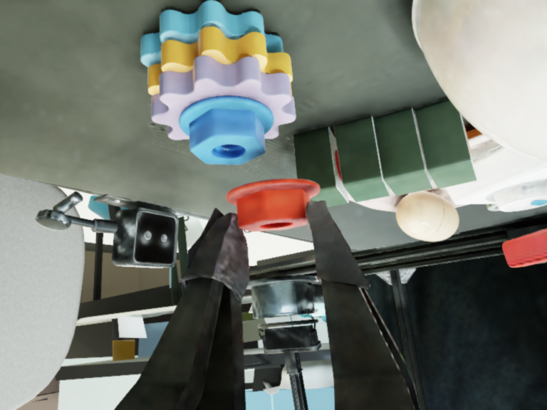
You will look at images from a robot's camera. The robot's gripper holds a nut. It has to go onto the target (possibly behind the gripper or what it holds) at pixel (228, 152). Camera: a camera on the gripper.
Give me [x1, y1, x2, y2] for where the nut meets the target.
[130, 80, 410, 360]
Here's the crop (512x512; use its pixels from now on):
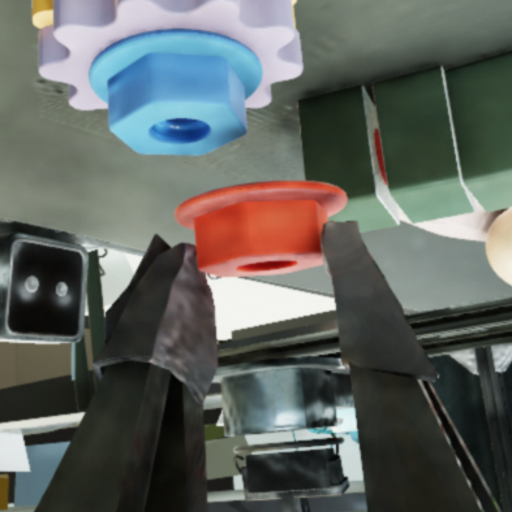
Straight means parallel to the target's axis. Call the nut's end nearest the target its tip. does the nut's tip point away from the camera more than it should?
no
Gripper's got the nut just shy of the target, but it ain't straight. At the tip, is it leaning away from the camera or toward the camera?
Toward
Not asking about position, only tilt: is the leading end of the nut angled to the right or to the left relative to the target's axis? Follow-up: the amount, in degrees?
left, 1°
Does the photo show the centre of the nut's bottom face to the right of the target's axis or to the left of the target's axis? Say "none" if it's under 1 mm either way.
right
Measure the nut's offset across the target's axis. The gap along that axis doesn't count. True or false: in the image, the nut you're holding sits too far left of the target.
False
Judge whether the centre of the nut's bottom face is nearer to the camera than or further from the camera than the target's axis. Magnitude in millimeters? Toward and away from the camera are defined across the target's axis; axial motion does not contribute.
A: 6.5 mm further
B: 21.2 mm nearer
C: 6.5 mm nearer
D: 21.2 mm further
A
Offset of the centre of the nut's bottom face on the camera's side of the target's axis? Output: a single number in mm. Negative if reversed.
-6.5
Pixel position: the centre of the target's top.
(179, 132)
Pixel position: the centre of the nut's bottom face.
(260, 202)
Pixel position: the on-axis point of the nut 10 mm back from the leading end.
(265, 251)
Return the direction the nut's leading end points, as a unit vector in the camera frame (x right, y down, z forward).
[-0.10, -0.97, 0.20]
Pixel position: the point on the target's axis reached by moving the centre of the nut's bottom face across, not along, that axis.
(183, 197)
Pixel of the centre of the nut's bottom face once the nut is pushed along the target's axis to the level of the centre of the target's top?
(254, 141)
